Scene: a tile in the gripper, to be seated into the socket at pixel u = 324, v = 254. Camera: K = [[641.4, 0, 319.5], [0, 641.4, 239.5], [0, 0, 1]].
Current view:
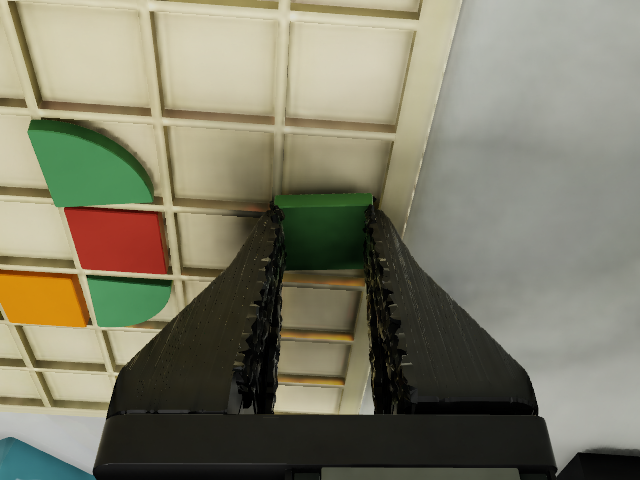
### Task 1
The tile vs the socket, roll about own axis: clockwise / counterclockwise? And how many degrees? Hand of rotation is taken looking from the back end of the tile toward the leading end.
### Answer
Counterclockwise, 6°

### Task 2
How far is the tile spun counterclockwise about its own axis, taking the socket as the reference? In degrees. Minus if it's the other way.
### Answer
6

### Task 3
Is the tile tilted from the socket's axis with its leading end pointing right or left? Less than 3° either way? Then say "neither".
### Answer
neither

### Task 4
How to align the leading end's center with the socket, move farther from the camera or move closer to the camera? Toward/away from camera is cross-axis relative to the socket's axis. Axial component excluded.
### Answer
Farther

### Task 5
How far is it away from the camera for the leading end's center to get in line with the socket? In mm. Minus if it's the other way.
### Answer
12.9

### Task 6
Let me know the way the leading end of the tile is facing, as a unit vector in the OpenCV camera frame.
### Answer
[0.00, -0.73, 0.68]

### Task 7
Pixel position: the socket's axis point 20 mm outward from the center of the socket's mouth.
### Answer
(323, 308)

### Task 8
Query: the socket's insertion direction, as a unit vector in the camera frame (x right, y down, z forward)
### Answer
[0.03, -0.73, 0.69]

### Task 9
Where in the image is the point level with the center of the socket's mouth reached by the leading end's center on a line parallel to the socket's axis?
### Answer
(324, 223)

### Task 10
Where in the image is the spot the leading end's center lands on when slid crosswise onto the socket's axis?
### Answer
(324, 258)
